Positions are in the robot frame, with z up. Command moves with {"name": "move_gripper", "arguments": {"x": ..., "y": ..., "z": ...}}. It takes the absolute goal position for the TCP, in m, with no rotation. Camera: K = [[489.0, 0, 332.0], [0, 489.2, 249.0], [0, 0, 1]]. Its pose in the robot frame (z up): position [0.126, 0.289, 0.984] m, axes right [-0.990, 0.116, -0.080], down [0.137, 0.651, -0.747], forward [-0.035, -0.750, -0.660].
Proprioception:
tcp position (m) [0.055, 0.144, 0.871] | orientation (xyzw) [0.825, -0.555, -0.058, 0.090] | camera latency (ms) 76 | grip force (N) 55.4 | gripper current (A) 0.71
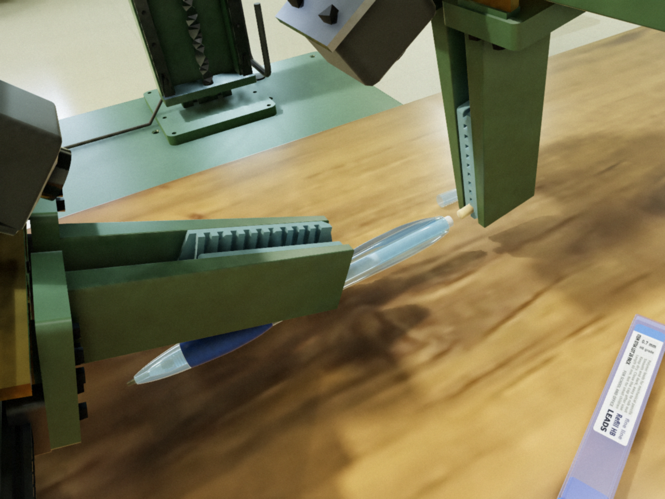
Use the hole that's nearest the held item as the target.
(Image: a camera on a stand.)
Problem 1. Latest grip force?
55.4 N
